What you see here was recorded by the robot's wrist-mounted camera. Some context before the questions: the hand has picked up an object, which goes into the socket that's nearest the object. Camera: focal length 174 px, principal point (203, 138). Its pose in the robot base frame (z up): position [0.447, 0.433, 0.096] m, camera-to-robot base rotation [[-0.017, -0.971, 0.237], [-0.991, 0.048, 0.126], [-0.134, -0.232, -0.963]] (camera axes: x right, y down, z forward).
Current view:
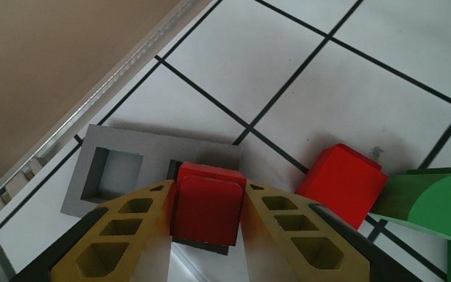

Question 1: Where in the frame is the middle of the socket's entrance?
(192, 193)
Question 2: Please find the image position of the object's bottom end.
(206, 193)
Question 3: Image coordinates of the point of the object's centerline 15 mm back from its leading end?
(207, 203)
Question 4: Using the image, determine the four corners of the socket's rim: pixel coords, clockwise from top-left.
(170, 159), (226, 168), (216, 232), (157, 218)
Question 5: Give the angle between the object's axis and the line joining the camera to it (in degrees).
18
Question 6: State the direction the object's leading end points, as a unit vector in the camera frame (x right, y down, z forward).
[-0.01, 0.00, 1.00]
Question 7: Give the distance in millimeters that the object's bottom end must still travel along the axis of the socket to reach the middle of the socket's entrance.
Can't tell exactly when looking along the axis: probably 0 to 10 mm. A side view would settle it.
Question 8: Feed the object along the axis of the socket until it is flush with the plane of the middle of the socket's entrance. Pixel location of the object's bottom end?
(208, 192)
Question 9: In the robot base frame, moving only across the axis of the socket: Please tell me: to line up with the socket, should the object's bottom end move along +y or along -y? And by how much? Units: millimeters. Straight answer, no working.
9.9 mm +y
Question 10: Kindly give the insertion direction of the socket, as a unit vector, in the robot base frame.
[0.00, 0.00, -1.00]
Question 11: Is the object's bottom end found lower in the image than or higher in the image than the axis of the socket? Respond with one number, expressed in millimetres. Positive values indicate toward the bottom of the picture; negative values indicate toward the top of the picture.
-0.3
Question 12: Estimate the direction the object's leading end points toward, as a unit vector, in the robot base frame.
[0.24, 0.14, -0.96]
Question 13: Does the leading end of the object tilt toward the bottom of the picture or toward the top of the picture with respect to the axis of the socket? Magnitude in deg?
14° up
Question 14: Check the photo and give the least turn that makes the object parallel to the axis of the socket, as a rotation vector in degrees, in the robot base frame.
[-8, 14, 0]
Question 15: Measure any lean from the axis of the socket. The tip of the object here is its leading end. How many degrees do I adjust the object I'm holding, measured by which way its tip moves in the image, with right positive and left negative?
8°
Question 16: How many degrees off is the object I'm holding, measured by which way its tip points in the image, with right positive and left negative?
-8°
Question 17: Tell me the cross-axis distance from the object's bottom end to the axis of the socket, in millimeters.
9.9
